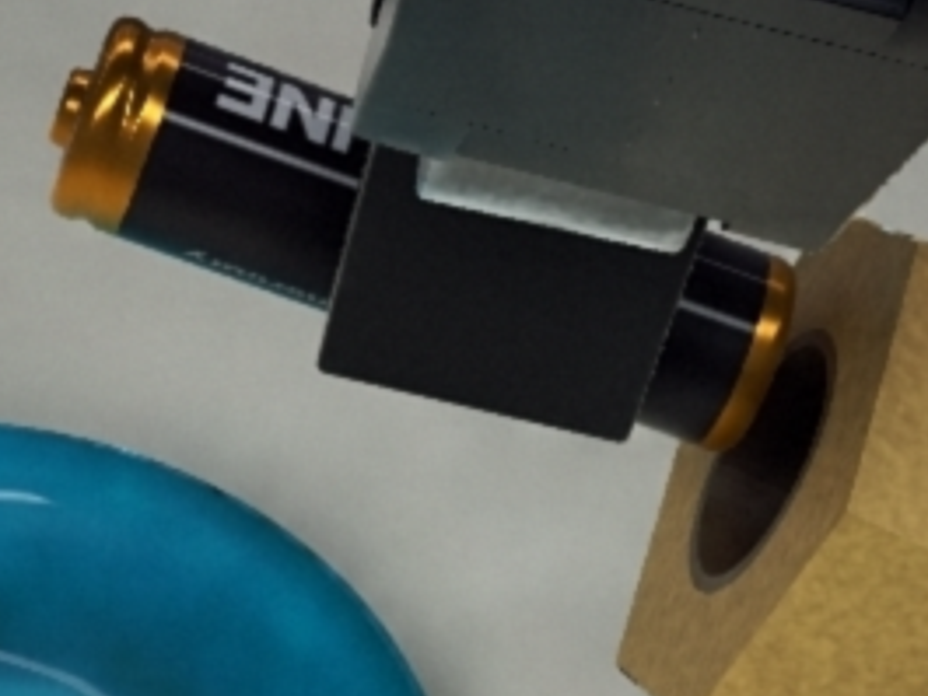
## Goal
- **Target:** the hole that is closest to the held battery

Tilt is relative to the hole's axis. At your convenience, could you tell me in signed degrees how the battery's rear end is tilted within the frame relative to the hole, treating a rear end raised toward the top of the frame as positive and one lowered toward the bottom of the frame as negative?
-5°
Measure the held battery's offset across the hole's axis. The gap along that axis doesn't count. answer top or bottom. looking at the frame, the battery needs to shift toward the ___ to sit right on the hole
bottom
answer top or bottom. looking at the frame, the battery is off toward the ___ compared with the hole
top
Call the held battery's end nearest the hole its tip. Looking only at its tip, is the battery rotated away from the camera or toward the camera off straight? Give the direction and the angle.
Toward the camera, 6°
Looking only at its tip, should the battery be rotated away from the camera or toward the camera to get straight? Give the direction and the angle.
Away from the camera, 6°
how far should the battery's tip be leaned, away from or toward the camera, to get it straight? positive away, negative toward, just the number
+6°
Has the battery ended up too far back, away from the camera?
Yes
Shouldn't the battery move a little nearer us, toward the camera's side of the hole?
Yes
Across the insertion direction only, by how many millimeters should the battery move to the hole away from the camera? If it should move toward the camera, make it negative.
-4 mm
